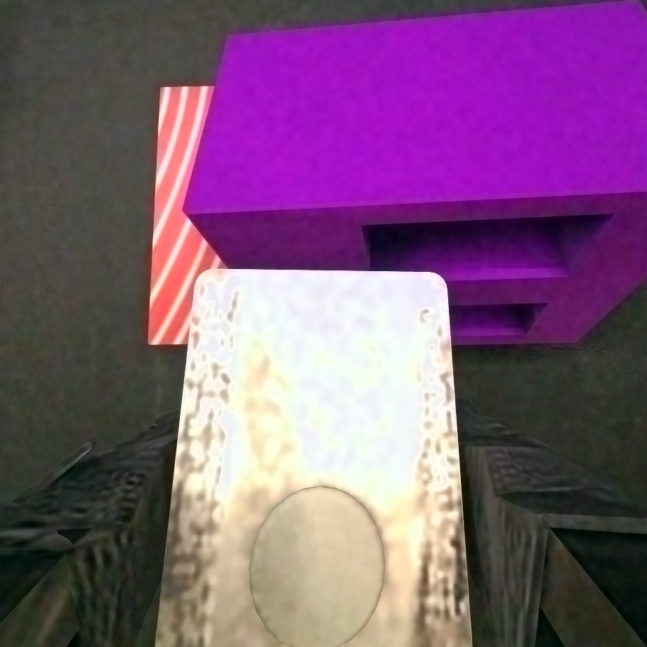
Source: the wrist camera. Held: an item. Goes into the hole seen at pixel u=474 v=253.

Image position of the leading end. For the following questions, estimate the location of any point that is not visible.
(323, 281)
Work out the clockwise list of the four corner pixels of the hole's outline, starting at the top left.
(361, 225), (614, 213), (567, 276), (370, 283)
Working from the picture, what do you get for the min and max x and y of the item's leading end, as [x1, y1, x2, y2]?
[198, 268, 444, 290]
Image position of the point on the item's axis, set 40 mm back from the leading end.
(315, 571)
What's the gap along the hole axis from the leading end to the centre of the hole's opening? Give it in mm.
4.4 mm
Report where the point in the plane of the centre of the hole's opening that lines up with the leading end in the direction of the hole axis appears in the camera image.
(324, 257)
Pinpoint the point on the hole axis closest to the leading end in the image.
(478, 277)
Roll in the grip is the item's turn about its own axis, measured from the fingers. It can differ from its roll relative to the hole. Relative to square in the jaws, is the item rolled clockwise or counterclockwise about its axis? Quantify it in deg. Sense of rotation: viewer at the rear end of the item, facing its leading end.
Clockwise, 1°
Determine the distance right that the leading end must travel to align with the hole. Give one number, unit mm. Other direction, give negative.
25.8
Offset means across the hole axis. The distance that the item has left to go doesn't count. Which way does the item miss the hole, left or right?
left
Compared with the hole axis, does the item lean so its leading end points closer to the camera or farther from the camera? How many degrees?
Closer, 15°
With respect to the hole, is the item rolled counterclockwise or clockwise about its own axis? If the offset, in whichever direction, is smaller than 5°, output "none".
Clockwise
